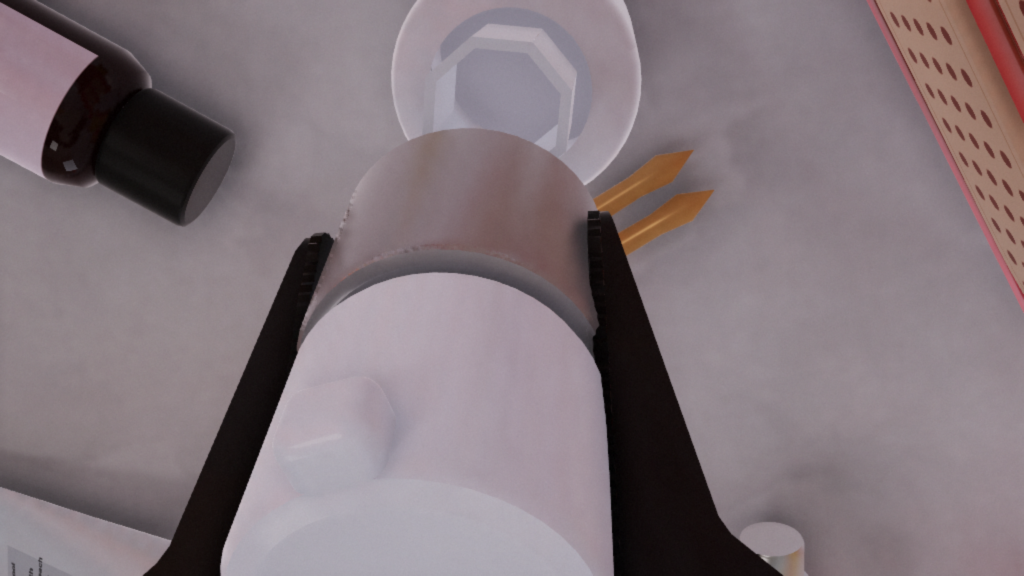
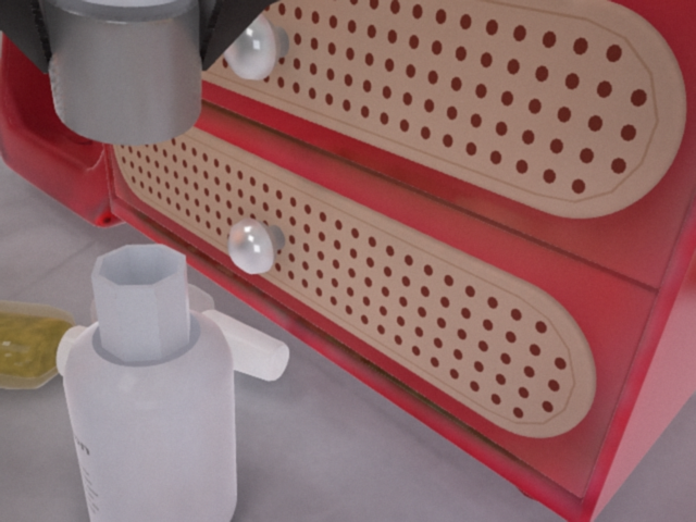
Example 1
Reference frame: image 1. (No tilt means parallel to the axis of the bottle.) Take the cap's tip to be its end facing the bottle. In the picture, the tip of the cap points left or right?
left
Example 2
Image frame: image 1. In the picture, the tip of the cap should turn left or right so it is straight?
right
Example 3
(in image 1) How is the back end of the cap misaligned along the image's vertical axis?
Tilted down
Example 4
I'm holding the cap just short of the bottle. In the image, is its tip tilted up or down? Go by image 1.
Up
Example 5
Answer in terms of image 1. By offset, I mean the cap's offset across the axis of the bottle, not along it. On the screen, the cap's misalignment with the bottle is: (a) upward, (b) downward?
(b) downward
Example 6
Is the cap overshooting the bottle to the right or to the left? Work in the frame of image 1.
right
